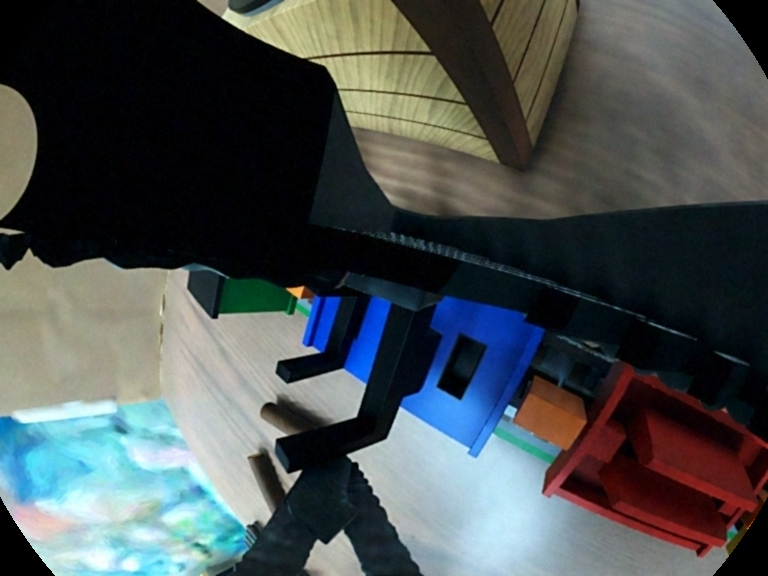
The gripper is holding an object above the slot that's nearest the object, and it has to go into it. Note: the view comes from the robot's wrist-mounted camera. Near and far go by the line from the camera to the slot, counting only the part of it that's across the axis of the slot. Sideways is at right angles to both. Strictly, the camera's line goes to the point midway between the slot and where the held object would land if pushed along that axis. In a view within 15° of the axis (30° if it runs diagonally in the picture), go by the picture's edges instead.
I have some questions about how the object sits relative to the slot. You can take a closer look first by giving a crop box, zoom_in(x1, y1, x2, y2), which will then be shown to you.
zoom_in(220, 230, 510, 520)
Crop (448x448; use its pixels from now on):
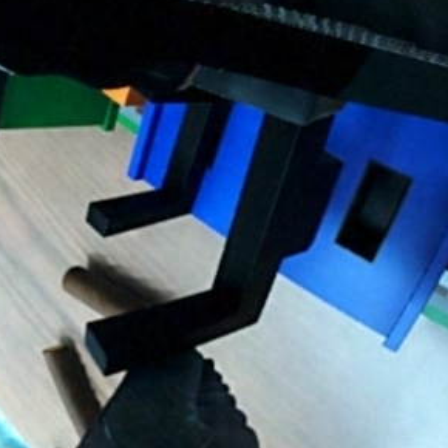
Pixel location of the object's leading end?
(317, 196)
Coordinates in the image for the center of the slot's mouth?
(371, 212)
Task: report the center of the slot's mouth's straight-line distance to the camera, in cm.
11.2 cm
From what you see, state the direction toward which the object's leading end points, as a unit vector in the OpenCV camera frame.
[0.73, 0.02, 0.68]
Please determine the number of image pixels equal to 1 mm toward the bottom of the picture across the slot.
4.1
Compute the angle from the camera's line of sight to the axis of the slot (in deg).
22
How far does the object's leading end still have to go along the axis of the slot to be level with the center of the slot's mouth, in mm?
23.7 mm
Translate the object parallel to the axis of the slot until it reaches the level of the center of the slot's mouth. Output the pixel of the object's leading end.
(359, 177)
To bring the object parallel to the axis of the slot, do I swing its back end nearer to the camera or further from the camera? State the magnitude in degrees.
12° nearer
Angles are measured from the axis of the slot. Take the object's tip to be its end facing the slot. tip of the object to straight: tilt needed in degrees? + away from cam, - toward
+12°
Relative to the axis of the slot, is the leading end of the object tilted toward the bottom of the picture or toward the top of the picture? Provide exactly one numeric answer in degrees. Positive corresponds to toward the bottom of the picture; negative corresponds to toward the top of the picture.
8
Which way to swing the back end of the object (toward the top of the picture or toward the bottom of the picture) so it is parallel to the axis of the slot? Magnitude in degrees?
8° down
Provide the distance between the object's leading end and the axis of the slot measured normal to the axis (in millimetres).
9.0
